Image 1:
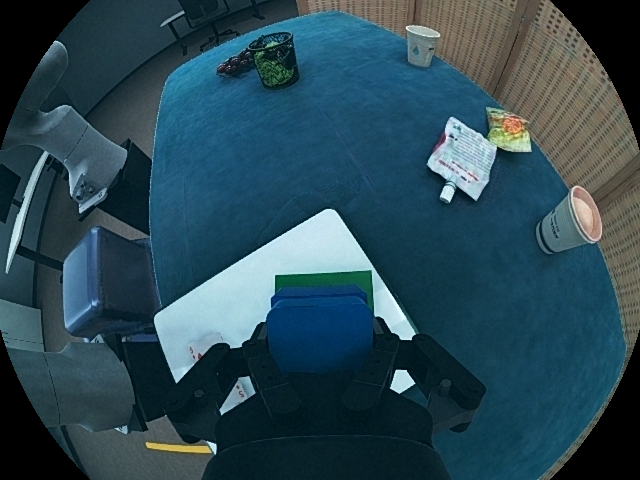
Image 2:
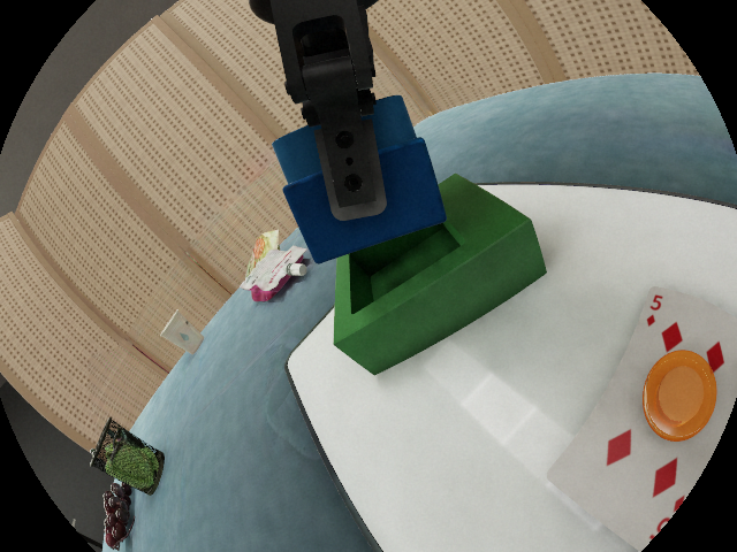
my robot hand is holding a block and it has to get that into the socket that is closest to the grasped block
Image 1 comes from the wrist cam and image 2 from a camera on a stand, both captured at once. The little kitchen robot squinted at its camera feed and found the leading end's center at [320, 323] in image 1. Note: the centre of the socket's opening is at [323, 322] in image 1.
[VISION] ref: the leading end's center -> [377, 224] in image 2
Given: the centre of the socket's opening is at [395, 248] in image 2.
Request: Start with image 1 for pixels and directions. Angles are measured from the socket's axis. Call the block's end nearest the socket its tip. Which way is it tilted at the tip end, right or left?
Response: left
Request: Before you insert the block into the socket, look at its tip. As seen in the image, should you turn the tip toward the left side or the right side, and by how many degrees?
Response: The right side, 7 degrees
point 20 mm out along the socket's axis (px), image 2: [375, 223]
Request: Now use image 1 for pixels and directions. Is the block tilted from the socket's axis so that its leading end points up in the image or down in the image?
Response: up
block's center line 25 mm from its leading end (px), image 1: [320, 334]
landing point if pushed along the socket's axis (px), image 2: [395, 248]
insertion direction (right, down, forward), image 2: [0.59, 0.65, 0.47]
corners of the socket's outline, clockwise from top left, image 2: [349, 253], [427, 199], [466, 241], [351, 315]
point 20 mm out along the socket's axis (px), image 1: [320, 322]
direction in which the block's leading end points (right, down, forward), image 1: [0.00, 0.03, 1.00]
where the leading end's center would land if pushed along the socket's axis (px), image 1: [323, 322]
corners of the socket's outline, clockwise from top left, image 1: [286, 287], [358, 284], [361, 357], [287, 357]
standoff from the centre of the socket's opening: 18.3 mm
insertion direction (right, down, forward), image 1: [0.13, 0.32, 0.94]
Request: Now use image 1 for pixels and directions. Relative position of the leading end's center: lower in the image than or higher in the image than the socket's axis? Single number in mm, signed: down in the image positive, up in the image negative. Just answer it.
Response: 0.3
